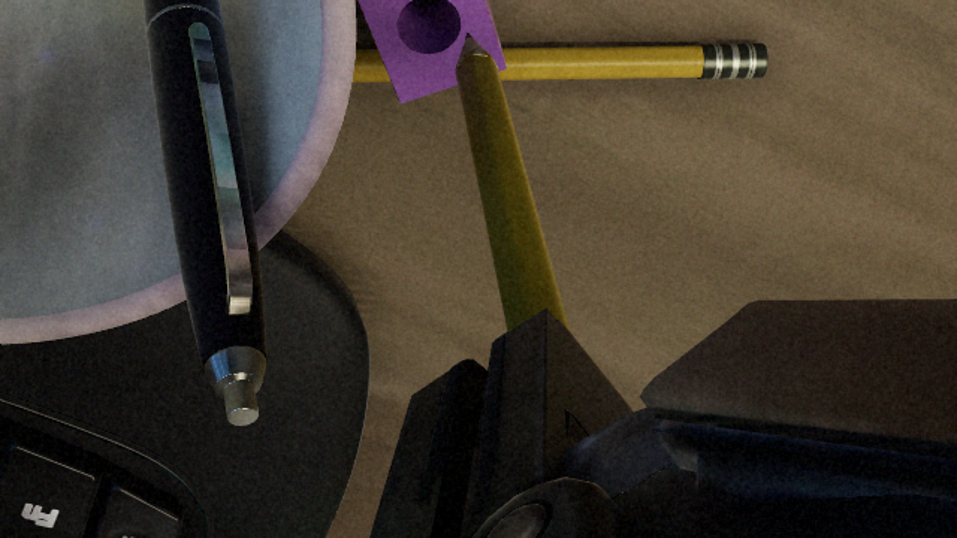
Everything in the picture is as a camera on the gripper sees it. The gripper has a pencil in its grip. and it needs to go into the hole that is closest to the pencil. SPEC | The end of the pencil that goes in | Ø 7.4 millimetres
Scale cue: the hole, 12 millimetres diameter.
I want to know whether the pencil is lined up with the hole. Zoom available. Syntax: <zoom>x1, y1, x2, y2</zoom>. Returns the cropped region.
<zoom>310, 0, 560, 250</zoom>
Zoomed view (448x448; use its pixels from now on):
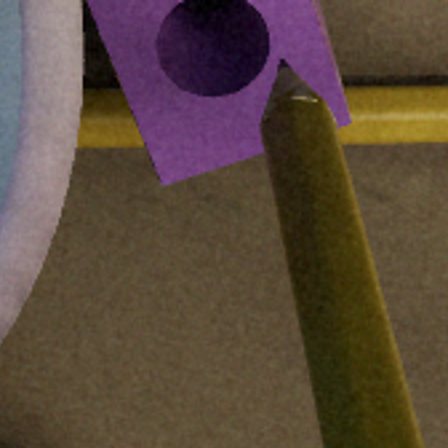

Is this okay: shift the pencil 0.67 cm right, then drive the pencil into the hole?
Not yet. That move goes the wrong way. Swing the pencil's back end 4° away from the camera, pivoting on its leading end. Shift the pencil 0.67 cm left. Then push it straight in.

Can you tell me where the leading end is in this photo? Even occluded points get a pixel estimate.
x=282, y=61

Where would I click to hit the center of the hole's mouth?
x=213, y=45

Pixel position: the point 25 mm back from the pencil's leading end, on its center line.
x=307, y=168

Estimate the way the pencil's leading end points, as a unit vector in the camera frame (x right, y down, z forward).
[-0.10, -0.57, 0.82]

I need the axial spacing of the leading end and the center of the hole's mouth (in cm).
0.57

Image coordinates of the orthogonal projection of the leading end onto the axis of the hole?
x=217, y=70

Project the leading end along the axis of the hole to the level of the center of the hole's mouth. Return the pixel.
x=276, y=35
